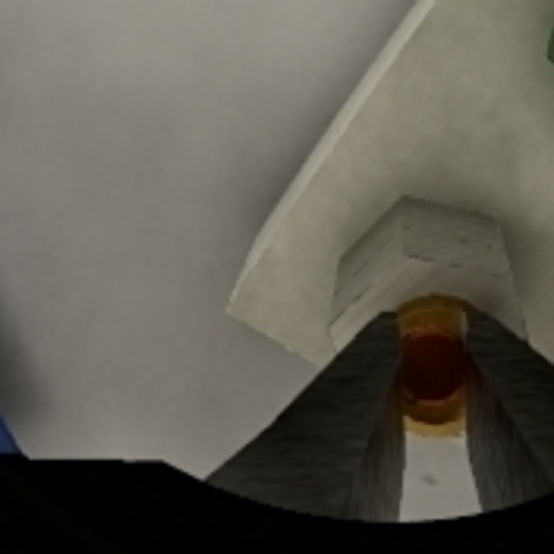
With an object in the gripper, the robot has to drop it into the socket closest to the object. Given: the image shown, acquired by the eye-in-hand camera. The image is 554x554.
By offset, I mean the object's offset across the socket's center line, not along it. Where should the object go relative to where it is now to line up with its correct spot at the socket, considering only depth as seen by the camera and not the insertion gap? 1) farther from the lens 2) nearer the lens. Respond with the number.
1
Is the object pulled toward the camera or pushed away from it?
pulled
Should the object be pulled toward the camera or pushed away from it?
pushed
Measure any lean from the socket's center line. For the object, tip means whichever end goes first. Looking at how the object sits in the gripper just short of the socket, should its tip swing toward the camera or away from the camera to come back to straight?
Its tip should swing 23° toward the camera.
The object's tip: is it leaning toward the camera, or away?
away
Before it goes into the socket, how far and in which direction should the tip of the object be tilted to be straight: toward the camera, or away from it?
23° toward the camera
